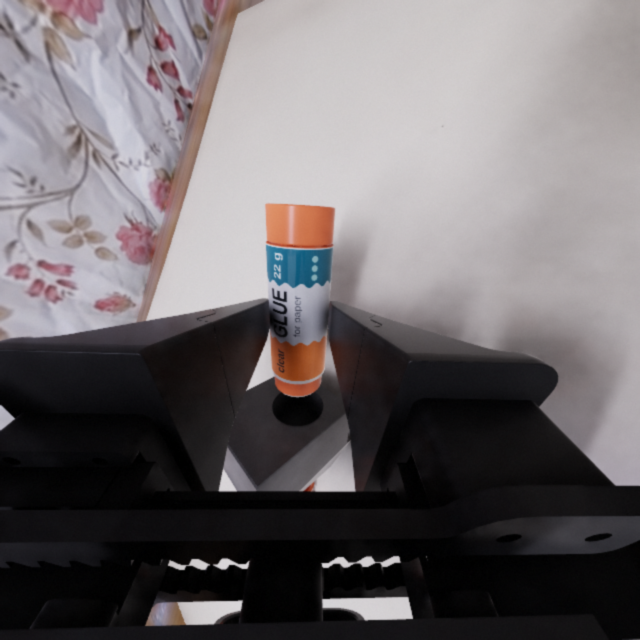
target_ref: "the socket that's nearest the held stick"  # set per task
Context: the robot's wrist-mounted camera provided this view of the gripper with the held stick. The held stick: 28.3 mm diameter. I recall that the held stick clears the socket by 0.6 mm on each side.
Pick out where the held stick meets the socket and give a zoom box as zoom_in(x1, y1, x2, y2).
zoom_in(110, 170, 450, 510)
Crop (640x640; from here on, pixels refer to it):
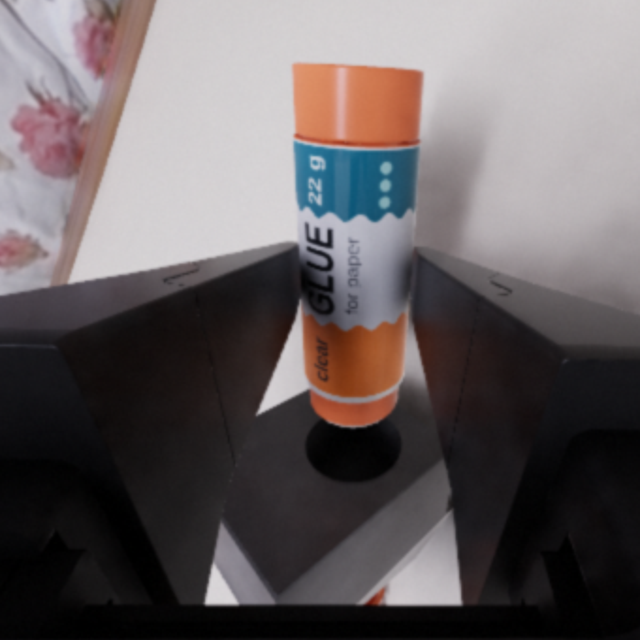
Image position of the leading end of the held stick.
[354, 401]
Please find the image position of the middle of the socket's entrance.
[354, 442]
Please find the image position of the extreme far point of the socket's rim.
[354, 409]
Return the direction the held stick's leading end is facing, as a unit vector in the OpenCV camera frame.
[-0.05, 0.90, 0.43]
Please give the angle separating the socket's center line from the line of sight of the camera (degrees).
45°
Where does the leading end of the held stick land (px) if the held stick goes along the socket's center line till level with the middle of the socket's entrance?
[353, 437]
